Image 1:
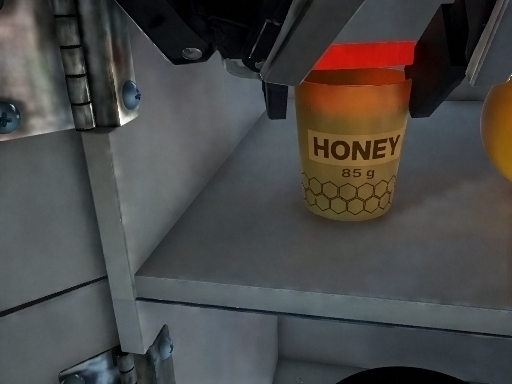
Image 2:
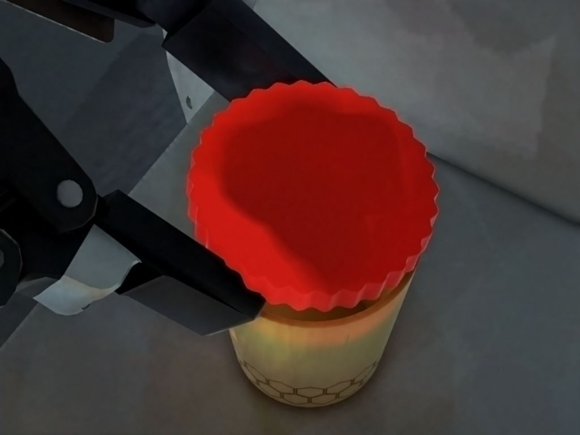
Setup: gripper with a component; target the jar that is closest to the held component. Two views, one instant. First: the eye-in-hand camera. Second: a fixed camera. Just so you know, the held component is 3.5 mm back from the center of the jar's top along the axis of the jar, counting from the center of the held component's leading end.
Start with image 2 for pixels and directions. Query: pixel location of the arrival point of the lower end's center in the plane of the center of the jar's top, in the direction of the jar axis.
[310, 209]
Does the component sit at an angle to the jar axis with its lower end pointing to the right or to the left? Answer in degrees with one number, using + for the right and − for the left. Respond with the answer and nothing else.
-6
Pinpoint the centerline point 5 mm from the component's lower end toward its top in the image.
[313, 187]
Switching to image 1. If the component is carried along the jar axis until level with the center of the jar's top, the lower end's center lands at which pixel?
[343, 76]
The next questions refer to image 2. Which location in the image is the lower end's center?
[310, 200]
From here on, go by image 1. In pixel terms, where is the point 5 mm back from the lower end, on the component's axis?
[343, 52]
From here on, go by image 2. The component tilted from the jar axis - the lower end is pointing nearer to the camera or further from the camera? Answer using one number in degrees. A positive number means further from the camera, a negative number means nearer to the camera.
1
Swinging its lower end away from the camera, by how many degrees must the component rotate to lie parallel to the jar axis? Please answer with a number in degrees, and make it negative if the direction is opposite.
-1
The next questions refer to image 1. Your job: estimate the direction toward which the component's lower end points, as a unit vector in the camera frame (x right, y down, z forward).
[0.04, 0.96, 0.29]
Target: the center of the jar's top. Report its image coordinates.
[352, 74]
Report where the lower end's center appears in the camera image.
[343, 66]
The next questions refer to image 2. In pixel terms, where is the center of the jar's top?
[312, 228]
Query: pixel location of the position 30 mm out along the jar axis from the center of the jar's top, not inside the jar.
[315, 141]
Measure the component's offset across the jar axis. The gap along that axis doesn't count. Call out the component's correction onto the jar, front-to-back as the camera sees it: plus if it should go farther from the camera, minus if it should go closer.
-4 mm
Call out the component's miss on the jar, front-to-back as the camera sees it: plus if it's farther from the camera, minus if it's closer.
+4 mm
